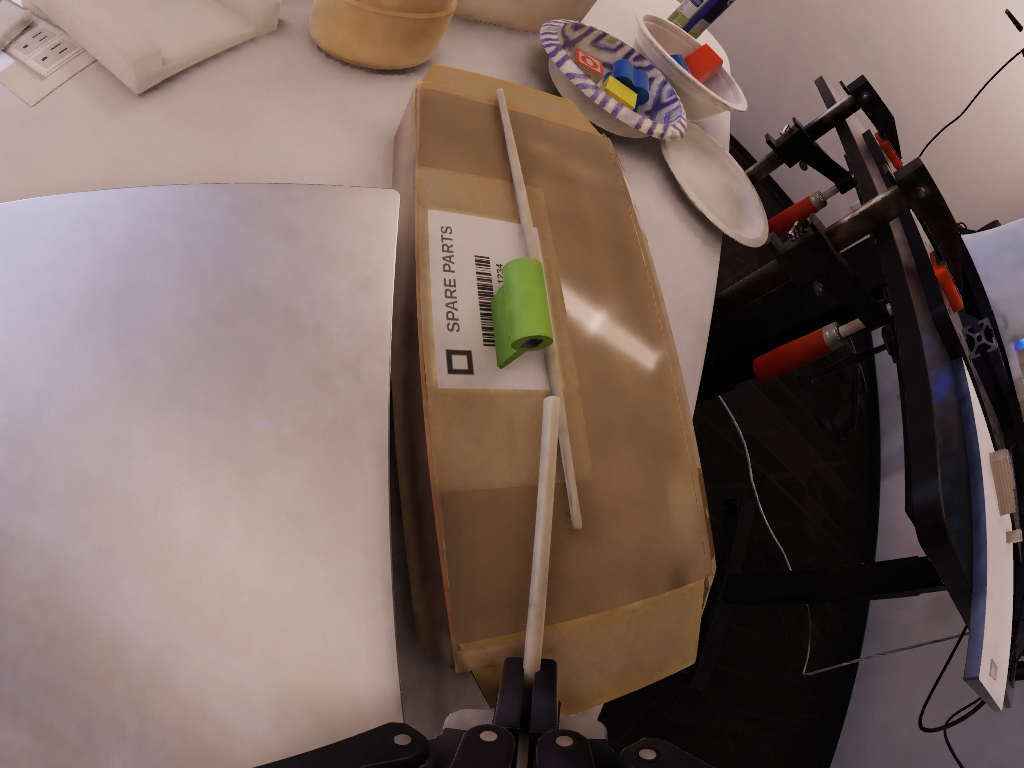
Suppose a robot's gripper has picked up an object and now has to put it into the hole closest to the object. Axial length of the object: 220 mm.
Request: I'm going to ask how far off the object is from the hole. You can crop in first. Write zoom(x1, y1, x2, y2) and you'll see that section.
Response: zoom(430, 270, 650, 490)
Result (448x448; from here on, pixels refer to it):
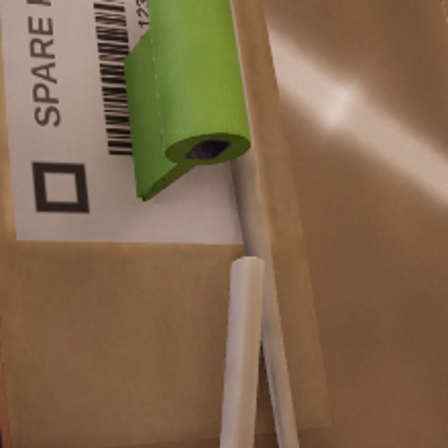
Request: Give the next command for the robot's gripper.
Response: Swing the object's rear end 10.2 deg right, pivoting on its leading end. Shift the object 3.9 mm left and 2.7 mm to the far side. Then guide it straight in.
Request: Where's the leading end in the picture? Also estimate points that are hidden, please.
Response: x=248, y=260
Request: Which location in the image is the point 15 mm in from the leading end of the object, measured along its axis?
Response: x=242, y=361
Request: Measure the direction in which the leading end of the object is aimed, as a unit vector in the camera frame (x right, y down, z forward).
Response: [0.07, -0.96, 0.26]
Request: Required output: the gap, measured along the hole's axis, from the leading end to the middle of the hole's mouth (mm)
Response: 19.1
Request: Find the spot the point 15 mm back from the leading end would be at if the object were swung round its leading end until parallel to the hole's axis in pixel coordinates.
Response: x=260, y=360
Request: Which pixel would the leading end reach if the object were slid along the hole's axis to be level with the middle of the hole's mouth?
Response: x=232, y=140
